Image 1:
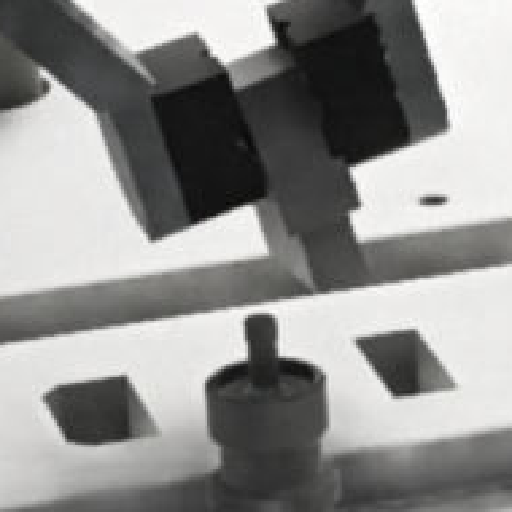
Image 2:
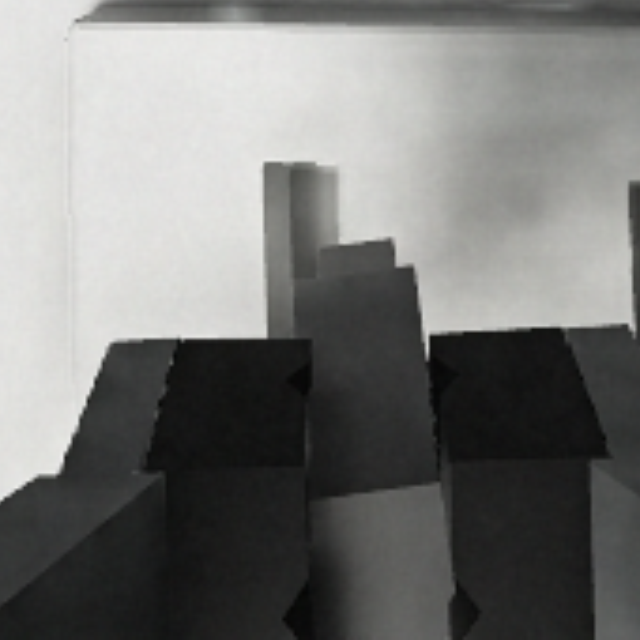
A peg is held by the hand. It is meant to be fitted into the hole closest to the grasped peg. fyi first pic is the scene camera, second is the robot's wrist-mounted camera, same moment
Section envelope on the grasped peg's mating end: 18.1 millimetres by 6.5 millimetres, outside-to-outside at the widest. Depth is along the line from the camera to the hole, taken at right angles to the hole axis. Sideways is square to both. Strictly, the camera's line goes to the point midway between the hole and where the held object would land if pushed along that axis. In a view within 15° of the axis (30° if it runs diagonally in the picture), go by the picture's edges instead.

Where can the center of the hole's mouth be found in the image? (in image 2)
(302, 269)
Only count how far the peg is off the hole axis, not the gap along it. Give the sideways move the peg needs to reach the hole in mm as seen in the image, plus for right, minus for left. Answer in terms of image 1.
+9.4 mm
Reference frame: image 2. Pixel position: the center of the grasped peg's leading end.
(370, 349)
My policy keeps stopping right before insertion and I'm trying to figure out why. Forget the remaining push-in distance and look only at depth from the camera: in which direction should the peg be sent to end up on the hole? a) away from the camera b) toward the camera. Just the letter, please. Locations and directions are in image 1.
a
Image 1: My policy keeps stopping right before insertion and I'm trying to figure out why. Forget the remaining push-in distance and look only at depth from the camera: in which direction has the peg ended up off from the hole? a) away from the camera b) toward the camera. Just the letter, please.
b
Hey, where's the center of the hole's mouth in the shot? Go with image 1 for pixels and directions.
(404, 362)
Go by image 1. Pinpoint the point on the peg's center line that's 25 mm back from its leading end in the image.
(256, 72)
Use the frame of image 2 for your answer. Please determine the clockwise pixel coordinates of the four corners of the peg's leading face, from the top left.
(317, 247), (393, 237), (422, 452), (346, 462)
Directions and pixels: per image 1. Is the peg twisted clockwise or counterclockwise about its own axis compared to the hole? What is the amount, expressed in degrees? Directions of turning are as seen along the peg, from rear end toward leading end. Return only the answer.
counterclockwise, 6°
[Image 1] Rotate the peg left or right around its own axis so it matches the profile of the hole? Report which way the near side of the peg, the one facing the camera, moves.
left
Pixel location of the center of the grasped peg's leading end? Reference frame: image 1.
(317, 263)
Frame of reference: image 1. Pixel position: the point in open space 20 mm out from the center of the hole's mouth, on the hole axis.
(393, 204)
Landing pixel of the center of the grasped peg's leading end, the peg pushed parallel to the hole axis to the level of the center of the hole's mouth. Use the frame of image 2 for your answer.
(397, 277)
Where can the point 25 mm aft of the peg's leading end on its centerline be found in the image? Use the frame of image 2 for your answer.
(379, 562)
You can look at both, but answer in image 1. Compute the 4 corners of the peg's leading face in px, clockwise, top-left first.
(268, 252), (318, 232), (368, 274), (317, 295)
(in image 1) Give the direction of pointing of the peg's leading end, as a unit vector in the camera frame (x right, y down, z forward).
[0.29, 0.88, 0.37]
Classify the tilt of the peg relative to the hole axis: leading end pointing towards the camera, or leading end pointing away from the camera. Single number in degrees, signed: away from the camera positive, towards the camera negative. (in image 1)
1
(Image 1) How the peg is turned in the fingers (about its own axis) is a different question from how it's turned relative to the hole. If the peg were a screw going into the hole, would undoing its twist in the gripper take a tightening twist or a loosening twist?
It would take a tightening twist of 6 degrees.
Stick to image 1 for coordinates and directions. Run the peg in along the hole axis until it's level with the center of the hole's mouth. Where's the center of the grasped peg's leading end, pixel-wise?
(326, 374)
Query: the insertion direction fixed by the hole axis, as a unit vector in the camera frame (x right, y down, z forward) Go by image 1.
[0.08, 0.93, 0.36]
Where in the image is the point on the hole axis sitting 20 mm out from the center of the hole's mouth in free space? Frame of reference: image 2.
(241, 374)
